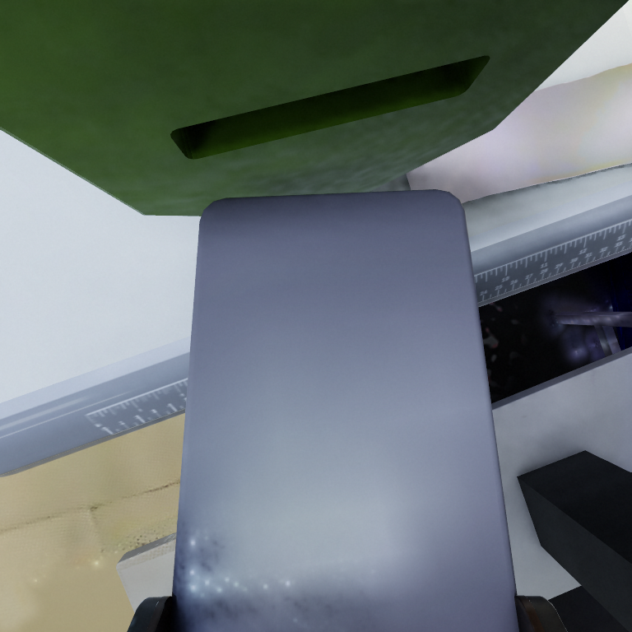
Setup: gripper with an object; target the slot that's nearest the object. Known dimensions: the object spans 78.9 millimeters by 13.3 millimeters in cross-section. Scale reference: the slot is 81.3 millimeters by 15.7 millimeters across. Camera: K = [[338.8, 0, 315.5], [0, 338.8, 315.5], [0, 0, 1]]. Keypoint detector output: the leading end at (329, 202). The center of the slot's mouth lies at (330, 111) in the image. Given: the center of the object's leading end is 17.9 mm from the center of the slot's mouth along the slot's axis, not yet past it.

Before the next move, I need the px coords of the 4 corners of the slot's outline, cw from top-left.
(166, 131), (494, 53), (464, 94), (188, 161)
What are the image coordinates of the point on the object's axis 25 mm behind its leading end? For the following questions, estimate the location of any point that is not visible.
(331, 277)
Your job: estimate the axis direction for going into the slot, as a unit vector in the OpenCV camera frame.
[-0.25, -0.97, -0.02]
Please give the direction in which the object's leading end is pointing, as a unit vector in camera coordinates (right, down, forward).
[-0.02, -0.97, 0.24]
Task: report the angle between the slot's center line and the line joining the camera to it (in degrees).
62
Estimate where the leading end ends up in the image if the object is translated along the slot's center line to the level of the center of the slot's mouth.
(315, 146)
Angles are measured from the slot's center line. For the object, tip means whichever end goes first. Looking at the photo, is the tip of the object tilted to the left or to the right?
To the right.
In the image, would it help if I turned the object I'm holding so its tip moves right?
No
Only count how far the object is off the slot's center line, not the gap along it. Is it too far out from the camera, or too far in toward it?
Too far out from the camera, 16.7 mm.
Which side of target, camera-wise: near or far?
Far.
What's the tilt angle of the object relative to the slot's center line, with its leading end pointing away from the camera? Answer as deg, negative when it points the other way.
+17
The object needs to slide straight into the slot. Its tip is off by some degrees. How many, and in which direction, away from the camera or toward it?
17 degrees, away from the camera.
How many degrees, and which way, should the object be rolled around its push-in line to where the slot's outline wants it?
3° clockwise.
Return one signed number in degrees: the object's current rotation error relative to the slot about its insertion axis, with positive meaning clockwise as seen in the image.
-3
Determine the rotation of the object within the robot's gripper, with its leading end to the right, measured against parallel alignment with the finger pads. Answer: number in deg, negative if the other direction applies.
+1
